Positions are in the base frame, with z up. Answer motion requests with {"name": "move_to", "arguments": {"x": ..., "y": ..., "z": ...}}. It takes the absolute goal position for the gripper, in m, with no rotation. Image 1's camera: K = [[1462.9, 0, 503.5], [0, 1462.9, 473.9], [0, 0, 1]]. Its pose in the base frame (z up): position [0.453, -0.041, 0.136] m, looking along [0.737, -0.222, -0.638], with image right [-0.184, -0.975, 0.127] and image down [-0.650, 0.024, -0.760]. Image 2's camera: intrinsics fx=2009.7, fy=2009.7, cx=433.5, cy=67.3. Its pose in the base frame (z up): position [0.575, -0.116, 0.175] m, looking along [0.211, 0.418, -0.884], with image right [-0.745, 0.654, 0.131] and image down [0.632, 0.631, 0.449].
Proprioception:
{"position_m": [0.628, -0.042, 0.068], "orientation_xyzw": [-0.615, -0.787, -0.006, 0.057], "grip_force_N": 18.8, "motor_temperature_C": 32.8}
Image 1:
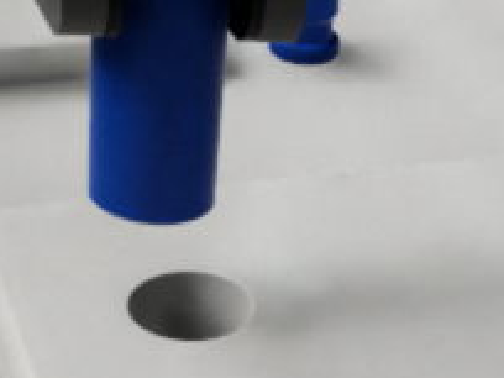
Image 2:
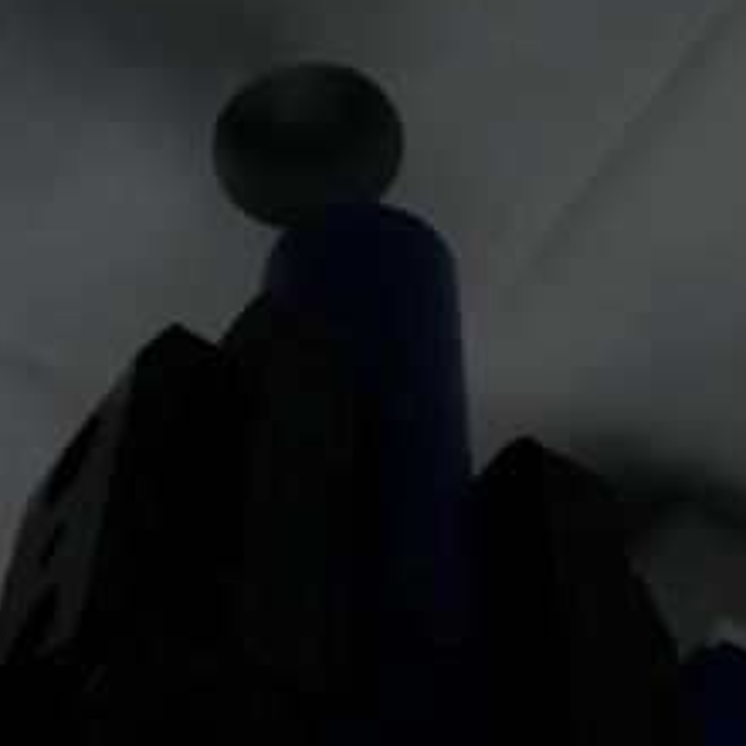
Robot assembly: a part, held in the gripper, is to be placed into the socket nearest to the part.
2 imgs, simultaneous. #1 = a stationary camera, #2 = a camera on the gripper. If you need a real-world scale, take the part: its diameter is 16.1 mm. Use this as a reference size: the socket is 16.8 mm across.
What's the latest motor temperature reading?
32.8 C

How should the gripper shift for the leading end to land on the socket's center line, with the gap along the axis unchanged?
{"name": "move_to", "arguments": {"x": 0.628, "y": -0.047, "z": 0.068}}
